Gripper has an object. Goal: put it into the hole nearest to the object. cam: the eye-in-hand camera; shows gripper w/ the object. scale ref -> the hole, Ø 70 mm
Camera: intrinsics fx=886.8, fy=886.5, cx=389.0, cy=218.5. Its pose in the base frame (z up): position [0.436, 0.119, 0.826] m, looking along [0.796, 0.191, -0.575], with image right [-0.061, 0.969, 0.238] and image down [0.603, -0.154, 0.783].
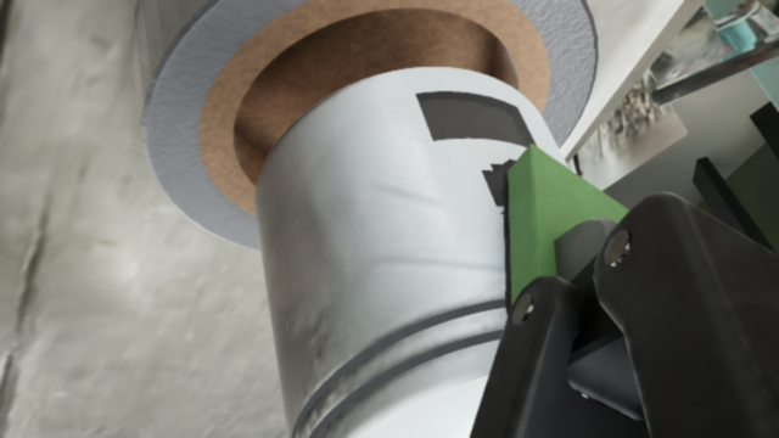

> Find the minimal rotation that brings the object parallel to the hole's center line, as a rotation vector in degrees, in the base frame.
[-2, 8, 0]
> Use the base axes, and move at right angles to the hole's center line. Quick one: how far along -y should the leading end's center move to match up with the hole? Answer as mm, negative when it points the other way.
1.3
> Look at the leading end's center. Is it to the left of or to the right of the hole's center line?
right
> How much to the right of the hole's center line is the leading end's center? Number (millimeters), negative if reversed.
1.2
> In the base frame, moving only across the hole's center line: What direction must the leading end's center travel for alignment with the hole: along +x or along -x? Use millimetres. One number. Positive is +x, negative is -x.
-0.2
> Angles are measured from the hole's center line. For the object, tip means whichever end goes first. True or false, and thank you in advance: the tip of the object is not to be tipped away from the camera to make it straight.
True
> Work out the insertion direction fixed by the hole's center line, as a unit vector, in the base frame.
[0.00, 0.00, -1.00]
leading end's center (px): [407, 193]
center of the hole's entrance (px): [379, 124]
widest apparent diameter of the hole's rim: 293 px
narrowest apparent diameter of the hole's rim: 195 px
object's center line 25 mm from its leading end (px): [433, 274]
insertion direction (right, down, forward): [-0.24, -0.78, 0.57]
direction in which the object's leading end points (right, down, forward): [-0.20, -0.70, 0.69]
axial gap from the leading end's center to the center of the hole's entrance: 21.8 mm
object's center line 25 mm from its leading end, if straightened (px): [436, 283]
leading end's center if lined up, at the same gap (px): [401, 193]
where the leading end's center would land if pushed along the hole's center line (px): [384, 123]
